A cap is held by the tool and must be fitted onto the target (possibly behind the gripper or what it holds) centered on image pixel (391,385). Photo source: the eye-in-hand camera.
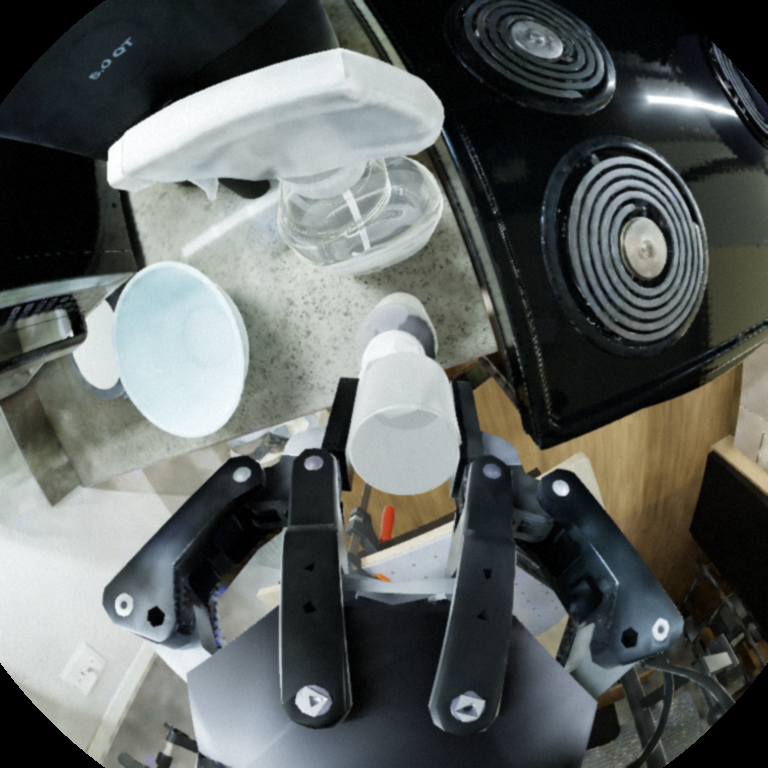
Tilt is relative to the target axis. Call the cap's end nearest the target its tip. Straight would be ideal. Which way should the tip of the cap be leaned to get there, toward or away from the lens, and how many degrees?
Away from the lens, 4.6°

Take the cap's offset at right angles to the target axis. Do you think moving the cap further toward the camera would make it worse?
No

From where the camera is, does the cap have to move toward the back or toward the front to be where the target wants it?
front

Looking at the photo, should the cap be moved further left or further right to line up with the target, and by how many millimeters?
Further left, 6 mm
